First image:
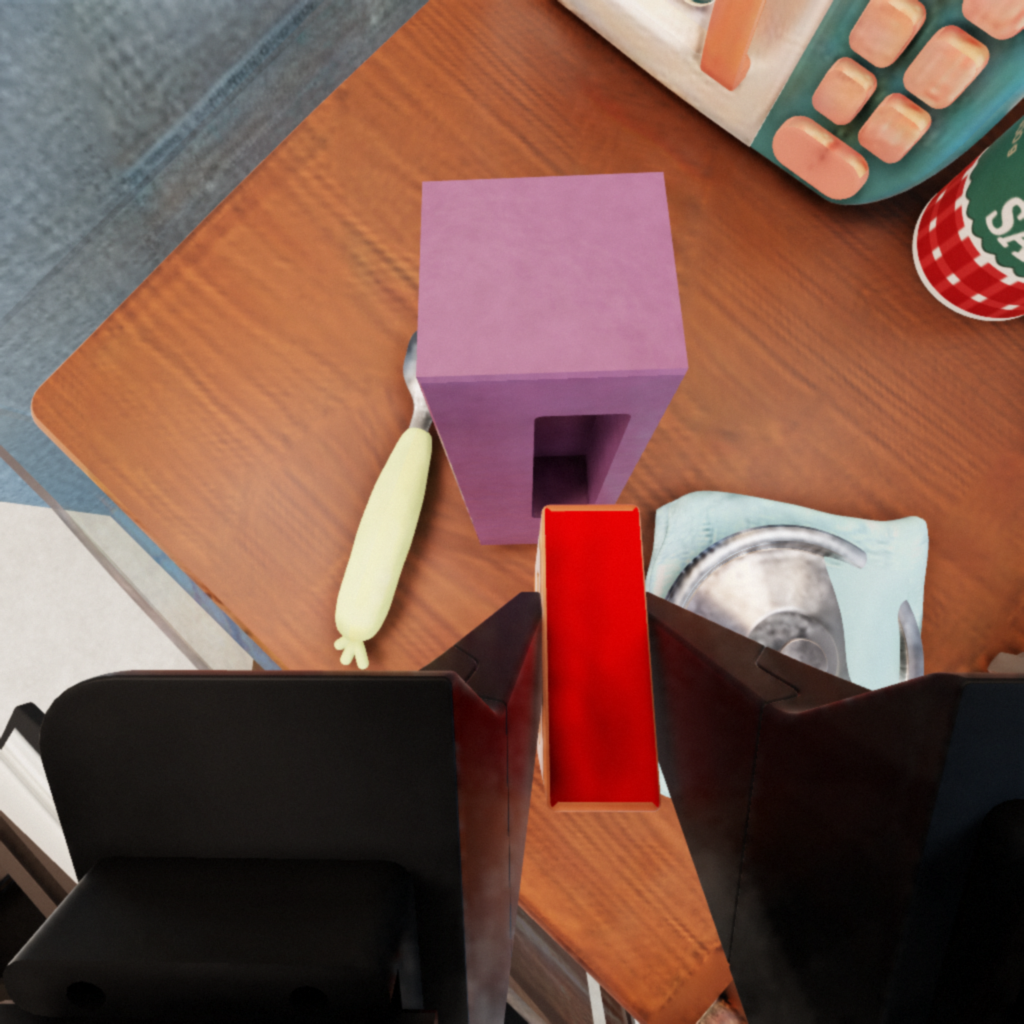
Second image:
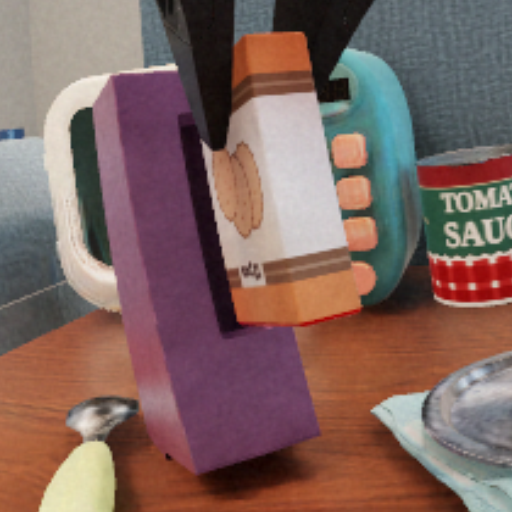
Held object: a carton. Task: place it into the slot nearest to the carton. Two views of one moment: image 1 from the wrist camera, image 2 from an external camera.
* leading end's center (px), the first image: (572, 548)
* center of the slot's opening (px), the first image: (569, 479)
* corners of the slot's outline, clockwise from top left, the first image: (534, 416), (632, 413), (589, 516), (531, 518)
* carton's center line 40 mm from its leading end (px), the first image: (579, 727)
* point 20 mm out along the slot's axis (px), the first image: (573, 555)
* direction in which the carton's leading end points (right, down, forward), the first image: [0.00, -0.96, 0.29]
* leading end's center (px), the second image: (239, 201)
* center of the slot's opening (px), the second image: (224, 222)
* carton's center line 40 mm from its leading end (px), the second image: (287, 179)
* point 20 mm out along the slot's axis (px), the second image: (244, 215)
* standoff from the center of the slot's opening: 19.1 mm
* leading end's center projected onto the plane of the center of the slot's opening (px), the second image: (220, 208)
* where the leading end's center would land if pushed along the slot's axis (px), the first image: (568, 473)
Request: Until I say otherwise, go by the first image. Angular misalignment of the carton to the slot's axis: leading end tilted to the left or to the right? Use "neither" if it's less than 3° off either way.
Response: neither
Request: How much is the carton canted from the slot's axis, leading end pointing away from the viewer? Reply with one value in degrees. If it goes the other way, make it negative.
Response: 1
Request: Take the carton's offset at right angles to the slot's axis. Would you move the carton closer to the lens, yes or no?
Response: No
